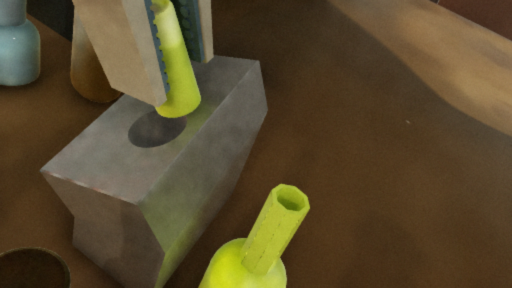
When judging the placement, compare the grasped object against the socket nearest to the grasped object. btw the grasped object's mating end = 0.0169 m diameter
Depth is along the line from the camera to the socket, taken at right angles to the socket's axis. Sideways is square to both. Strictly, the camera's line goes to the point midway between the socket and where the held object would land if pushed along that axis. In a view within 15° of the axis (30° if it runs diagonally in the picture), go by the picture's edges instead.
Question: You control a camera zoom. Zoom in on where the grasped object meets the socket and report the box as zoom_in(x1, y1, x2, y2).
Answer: zoom_in(120, 20, 270, 170)
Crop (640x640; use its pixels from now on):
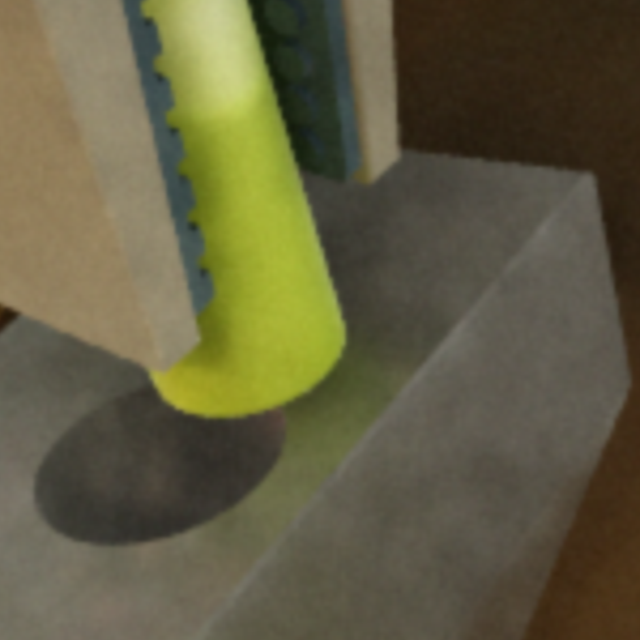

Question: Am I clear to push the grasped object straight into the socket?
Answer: No. Move the grasped object 1.00 cm left and 0.80 cm toward the camera. Then push it straight in.
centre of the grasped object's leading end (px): (252, 359)
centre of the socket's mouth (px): (160, 456)
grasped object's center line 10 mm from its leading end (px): (217, 263)
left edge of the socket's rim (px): (34, 502)
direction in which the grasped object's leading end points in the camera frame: [0.16, 0.72, 0.67]
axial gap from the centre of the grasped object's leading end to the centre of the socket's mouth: 0.05 cm
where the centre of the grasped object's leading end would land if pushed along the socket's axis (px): (253, 364)
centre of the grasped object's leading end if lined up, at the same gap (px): (158, 451)
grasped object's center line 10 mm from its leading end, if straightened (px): (216, 262)
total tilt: 1°
